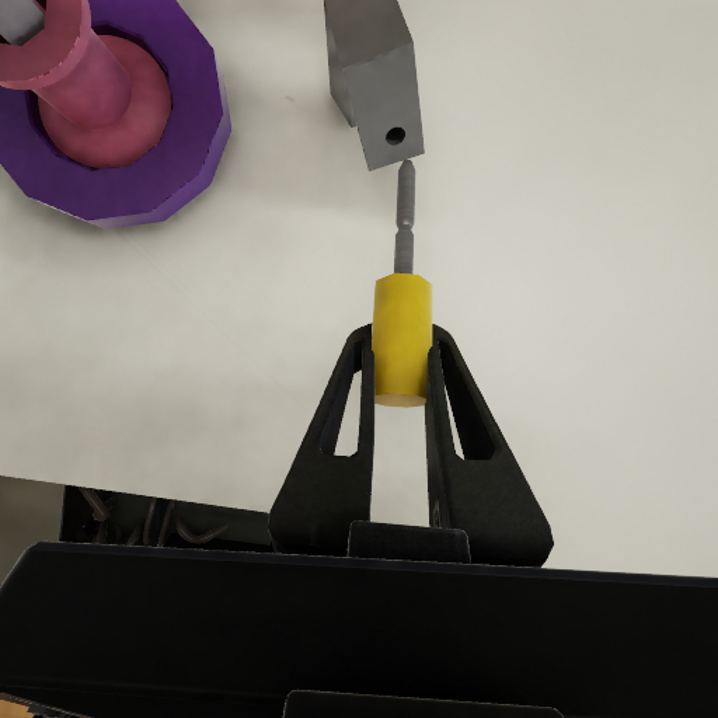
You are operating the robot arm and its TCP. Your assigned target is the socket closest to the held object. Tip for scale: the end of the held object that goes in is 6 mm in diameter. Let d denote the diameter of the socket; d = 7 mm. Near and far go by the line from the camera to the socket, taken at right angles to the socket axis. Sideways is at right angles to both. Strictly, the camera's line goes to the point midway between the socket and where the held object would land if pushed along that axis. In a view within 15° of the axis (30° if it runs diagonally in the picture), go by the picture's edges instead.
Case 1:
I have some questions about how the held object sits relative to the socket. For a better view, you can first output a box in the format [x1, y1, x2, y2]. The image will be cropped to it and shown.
[310, 100, 480, 270]
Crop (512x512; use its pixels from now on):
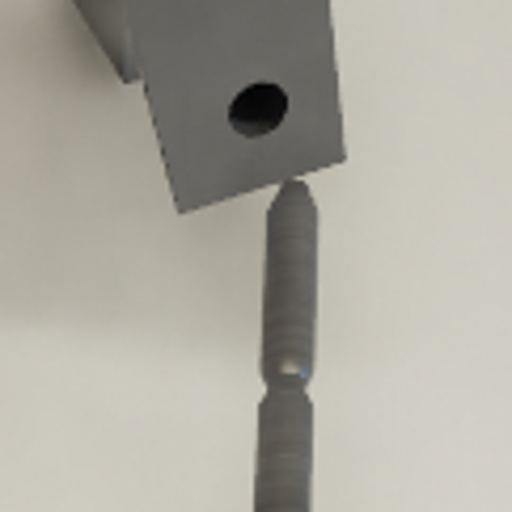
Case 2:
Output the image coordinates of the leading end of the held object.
(293, 188)
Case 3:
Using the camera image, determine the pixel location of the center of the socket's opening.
(258, 110)
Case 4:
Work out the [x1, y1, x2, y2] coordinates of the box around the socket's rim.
[229, 82, 287, 137]
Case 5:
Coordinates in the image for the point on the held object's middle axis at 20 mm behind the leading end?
(288, 335)
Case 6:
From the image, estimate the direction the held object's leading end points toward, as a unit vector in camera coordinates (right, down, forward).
[0.07, -0.95, 0.30]
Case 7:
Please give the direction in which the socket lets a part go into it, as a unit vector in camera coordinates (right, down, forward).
[-0.17, -0.90, 0.41]
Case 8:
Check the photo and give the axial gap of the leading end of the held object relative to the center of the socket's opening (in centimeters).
1.15
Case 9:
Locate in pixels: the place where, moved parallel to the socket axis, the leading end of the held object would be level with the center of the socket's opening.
(272, 120)
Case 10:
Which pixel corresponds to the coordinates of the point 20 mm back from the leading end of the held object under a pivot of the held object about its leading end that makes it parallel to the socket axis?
(334, 317)
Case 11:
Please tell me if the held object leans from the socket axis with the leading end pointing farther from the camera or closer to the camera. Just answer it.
closer
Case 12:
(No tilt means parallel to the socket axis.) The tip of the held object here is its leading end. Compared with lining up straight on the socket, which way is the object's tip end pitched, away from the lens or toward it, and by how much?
Toward the lens, 2°
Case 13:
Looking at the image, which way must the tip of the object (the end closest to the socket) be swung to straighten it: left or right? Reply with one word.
left
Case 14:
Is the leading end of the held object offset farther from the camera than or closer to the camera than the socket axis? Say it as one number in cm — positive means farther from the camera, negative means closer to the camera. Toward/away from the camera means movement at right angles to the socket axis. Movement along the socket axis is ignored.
0.21
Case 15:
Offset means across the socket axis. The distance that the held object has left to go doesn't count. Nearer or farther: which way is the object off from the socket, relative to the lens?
Farther
